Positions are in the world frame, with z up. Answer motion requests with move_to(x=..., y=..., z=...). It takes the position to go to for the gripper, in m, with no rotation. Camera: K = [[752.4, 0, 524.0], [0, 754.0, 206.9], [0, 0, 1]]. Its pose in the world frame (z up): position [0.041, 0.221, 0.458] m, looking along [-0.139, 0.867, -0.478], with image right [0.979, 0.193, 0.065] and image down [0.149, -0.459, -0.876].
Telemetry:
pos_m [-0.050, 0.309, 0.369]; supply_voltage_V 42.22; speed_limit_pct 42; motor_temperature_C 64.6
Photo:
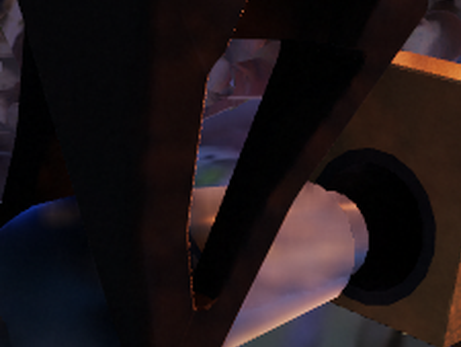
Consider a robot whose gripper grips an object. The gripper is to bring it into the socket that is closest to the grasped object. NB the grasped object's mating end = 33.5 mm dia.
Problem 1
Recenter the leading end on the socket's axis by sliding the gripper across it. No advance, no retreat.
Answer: move_to(x=-0.050, y=0.309, z=0.369)
